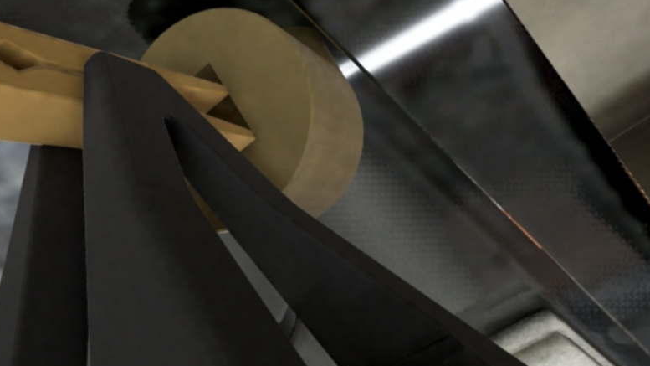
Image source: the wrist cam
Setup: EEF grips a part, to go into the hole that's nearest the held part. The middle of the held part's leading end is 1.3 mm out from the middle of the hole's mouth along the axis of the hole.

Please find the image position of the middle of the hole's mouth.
(204, 117)
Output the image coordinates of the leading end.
(223, 125)
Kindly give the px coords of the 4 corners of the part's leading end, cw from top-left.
(193, 112), (224, 85), (255, 138), (221, 165)
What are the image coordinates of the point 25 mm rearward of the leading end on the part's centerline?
(152, 111)
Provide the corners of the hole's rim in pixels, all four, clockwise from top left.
(162, 104), (209, 62), (252, 131), (200, 173)
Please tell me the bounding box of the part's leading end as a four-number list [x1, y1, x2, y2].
[193, 85, 255, 165]
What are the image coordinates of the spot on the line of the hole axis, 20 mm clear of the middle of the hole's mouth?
(152, 102)
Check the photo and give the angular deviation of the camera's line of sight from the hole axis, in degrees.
33.6
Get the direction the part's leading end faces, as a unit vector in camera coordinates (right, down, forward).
[0.57, 0.11, 0.81]
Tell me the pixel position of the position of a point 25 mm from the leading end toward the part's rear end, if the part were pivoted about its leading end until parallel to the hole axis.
(156, 107)
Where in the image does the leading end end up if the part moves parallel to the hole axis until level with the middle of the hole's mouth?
(226, 126)
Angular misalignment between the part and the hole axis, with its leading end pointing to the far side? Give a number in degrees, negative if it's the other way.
-1.6
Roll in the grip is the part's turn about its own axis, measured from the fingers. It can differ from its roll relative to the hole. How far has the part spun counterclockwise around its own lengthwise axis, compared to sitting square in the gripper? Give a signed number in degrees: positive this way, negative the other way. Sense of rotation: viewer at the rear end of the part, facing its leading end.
-1.2
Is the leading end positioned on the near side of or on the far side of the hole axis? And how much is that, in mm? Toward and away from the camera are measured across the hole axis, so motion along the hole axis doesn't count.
6.3 mm to the near side
